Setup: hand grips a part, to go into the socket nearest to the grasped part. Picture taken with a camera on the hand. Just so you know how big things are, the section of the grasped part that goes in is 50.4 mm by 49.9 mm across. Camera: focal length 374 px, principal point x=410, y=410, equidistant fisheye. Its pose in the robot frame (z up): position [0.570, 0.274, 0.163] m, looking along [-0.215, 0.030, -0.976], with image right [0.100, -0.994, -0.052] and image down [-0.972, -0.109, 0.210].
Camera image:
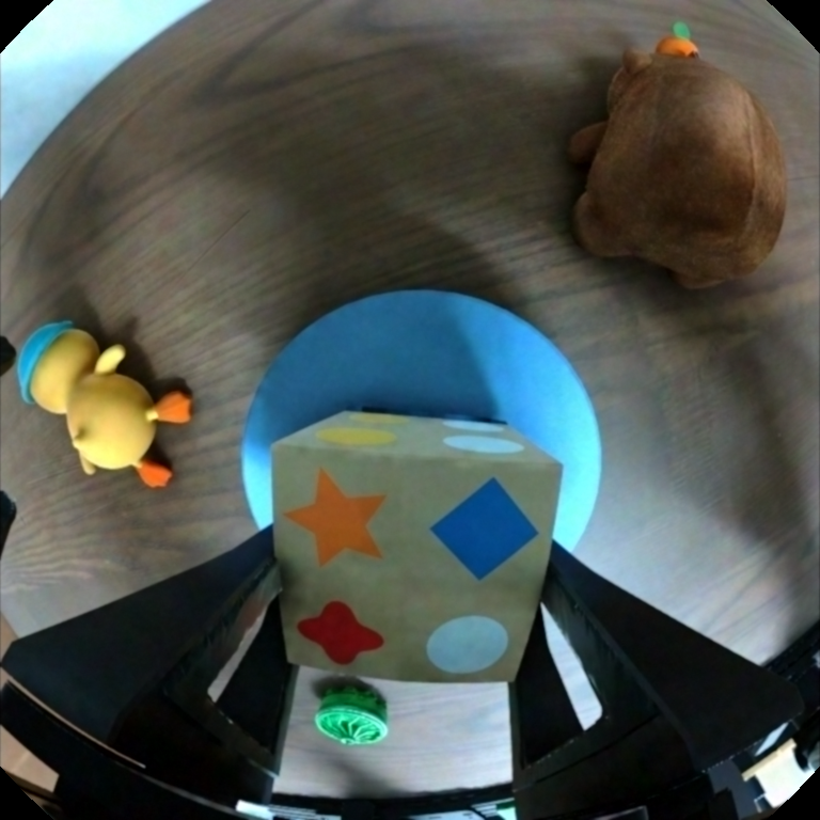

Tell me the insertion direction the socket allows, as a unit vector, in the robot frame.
[0.00, 0.00, -1.00]

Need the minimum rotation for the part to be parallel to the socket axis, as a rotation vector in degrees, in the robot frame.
[1, -6, 0]

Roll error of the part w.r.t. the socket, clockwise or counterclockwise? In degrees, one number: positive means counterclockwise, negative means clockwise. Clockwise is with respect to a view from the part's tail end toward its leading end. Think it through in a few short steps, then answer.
Across its leading end, its midline runs from x=339, y=488 to x=497, y=503
Matched to the socket, that would run from x=339, y=487 to x=497, y=505
So it's rolled about 1° counterclockwise
=> 1

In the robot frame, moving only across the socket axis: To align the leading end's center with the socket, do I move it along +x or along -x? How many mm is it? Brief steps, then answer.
Move right ≈ 0.1 mm, along [0.04, -1.00, 0.00]
Move farther from the camera ≈ 0.6 mm, along [-1.00, -0.04, 0.00]
x: 0.1 × 0.04 + 0.6 × -1.0 = -0.6 mm
=> -x, 0.6 mm

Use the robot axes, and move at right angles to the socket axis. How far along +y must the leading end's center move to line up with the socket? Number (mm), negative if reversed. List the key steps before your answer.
Move right ≈ 0.1 mm, along [0.04, -1.00, 0.00]
Move farther from the camera ≈ 0.6 mm, along [-1.00, -0.04, 0.00]
y: 0.1 × -1.0 + 0.6 × -0.04 = -0.1 mm
=> -0.1

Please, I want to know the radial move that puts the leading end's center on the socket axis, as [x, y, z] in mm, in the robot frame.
[-0.6, -0.1, 0.0]

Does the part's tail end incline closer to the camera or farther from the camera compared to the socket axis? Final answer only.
closer

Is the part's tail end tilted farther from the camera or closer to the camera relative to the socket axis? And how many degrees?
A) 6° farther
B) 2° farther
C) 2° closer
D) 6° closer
D

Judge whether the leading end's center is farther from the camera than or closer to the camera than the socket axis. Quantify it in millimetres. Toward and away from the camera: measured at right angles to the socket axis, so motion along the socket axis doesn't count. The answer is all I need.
closer, 0.6 mm

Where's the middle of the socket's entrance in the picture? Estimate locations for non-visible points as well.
x=419, y=489

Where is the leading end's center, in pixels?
x=418, y=497

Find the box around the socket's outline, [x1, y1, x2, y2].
[339, 402, 510, 561]

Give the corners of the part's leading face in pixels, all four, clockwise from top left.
x=343, y=409, x=508, y=424, x=485, y=572, x=337, y=558

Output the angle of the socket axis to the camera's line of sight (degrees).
24°

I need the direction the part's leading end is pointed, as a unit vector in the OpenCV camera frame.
[0.05, -0.11, 0.99]

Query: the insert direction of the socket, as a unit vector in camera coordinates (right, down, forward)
[0.05, -0.21, 0.98]

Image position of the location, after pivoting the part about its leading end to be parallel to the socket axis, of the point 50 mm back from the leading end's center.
x=409, y=611

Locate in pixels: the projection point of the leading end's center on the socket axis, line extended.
x=418, y=499

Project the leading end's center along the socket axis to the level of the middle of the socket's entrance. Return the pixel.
x=419, y=487

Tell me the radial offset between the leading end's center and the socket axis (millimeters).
0.6 mm
